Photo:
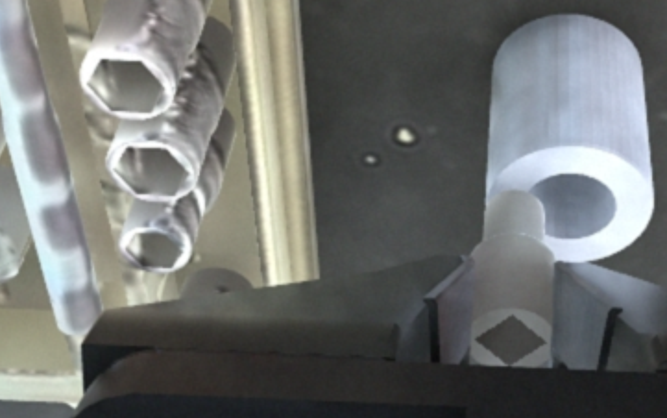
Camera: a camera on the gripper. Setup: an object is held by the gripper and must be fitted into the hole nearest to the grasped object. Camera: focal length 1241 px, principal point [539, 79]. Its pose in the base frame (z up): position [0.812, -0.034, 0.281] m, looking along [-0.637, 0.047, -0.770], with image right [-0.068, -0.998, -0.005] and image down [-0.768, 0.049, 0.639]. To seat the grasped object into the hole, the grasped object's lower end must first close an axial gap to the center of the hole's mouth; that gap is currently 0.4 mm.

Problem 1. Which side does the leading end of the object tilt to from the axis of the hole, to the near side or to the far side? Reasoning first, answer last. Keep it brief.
If it were straight, the object would be seen about 46° from end-on
It's seen about 40° from end-on
Its rear end leans 46 - 40 = 6° to the near side, so its leading end points to the far side
Final answer: far side
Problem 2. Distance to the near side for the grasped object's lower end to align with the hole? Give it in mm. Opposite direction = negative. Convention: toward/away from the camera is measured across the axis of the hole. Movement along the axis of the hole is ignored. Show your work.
Leading end at [514, 211], hole at [569, 207]
Gap along the axis ≈ 0.4 mm
Pushed straight in, it lands at [514, 208]
Its miss has a component of 2.0 px to the far side
Scale that way ≈ 4.99 px/mm
Offset = 2.0 / 4.99 = 0.4 mm
Final answer: 0.4
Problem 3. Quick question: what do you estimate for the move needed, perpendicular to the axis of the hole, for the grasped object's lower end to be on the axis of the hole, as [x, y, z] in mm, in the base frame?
[-0.1, -7.7, 0.0]
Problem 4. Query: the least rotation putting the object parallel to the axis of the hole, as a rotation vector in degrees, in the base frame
[0, -6, 0]
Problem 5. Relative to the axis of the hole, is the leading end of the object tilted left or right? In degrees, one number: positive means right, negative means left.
0
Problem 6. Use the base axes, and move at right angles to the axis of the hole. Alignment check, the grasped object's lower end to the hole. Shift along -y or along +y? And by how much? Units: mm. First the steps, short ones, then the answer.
Move right ≈ 7.7 mm, along [-0.07, -1.00, 0.00]
Move to the far side ≈ -0.4 mm, along [-1.00, 0.07, 0.00]
y: 7.7 × -1.0 + -0.4 × 0.07 = -7.7 mm
Final answer: 7.7 mm -y
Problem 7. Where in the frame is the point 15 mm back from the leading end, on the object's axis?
[512, 285]
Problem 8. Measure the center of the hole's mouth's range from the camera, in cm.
17.6 cm
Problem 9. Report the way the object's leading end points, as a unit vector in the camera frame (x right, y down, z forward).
[0.00, -0.56, 0.83]
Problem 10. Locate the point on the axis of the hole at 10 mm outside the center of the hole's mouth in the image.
[570, 260]
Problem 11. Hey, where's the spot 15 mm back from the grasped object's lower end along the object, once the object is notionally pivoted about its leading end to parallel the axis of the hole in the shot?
[512, 293]
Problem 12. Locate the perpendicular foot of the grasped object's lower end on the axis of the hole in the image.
[569, 209]
